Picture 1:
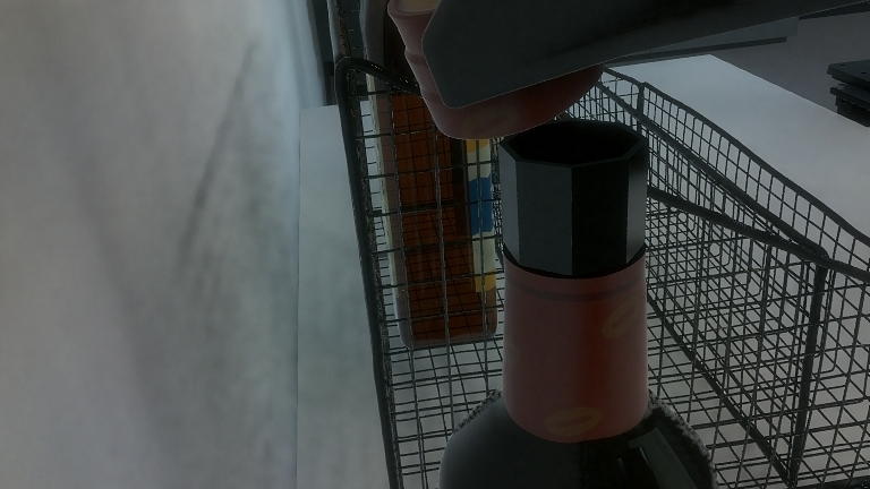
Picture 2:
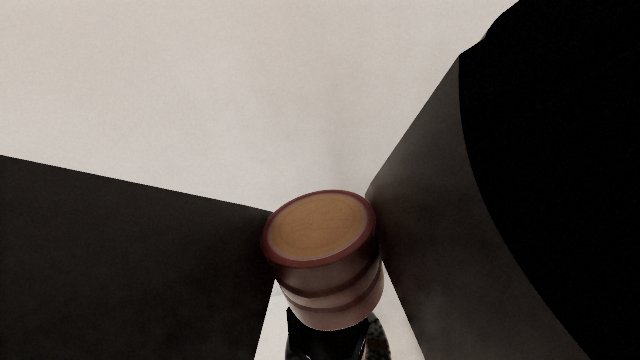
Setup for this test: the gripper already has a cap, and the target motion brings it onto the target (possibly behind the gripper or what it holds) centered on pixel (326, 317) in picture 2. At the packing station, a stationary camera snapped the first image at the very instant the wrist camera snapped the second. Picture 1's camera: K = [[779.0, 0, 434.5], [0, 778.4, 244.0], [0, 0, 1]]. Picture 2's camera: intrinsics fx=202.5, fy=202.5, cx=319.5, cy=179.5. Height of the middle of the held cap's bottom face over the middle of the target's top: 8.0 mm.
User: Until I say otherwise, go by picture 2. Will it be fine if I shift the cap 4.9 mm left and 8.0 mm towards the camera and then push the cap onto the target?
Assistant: Not yet. Swing the cap's top 4 deg right and 19 deg towards the camera, pivoting on its leading end. Then make that move, and slide it straight on.

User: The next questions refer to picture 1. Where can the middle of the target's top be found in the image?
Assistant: [572, 141]

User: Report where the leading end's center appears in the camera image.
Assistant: [520, 97]

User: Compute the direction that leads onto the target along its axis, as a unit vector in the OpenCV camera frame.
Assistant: [0.08, 0.89, 0.45]

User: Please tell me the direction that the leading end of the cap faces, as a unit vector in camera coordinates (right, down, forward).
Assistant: [0.38, 0.76, 0.53]

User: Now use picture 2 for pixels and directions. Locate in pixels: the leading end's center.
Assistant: [333, 278]

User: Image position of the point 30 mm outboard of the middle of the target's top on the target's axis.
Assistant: [315, 284]

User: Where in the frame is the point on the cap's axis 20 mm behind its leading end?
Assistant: [319, 231]

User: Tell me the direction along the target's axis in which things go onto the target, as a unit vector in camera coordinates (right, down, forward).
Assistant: [0.10, 0.71, 0.69]

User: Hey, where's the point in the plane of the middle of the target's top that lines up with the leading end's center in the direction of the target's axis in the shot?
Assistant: [334, 287]

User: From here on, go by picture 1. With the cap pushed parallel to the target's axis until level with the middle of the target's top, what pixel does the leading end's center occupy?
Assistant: [522, 139]

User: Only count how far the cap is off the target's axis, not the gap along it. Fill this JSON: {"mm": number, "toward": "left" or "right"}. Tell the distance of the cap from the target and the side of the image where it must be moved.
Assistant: {"mm": 9.2, "toward": "right"}

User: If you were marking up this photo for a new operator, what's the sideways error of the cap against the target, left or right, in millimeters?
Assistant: Left, 9.2 mm
